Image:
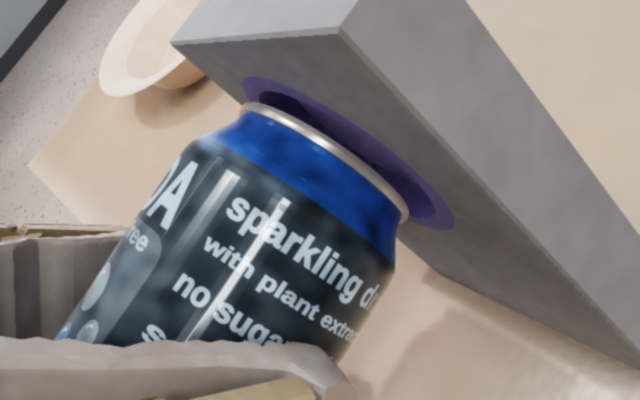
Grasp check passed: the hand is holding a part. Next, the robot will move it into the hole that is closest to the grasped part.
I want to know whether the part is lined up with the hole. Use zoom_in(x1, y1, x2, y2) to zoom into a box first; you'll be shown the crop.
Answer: zoom_in(120, 10, 510, 400)
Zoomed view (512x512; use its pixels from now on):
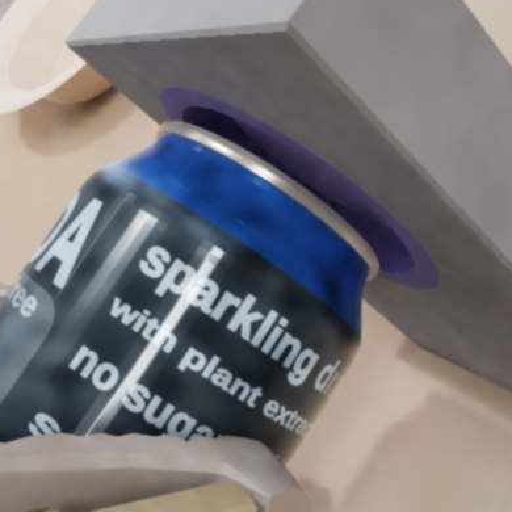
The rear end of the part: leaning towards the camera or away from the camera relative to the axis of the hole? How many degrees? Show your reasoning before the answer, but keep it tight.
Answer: If it were straight, the part would be seen about 79° from end-on
It's seen about 79° from end-on
Its rear end leans 79 - 79 = 0°
Final answer: 0 degrees
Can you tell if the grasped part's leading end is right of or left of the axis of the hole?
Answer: Left
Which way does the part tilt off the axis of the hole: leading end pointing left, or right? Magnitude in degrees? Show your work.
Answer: Leading end at [270, 198]
50 mm back along its center line: [135, 399]
If it were straight, that would be at [130, 396]
The difference has a component of 5.3 px right
At about 4.94 px/mm, that's 5.3 / 4.94 = 1.1 mm
Its rear end leans asin(1.1 / 50) = 1° that way, so its leading end points left
Final answer: 1 degree left
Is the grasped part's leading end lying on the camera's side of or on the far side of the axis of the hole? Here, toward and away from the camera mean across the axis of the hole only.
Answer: Camera's side
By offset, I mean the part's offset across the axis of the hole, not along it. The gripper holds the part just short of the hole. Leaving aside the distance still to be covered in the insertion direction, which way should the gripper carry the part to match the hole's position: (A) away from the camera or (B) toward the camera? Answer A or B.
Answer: A
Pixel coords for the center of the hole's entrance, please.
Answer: [295, 195]
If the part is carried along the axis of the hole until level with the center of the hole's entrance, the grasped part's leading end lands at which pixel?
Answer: [282, 181]
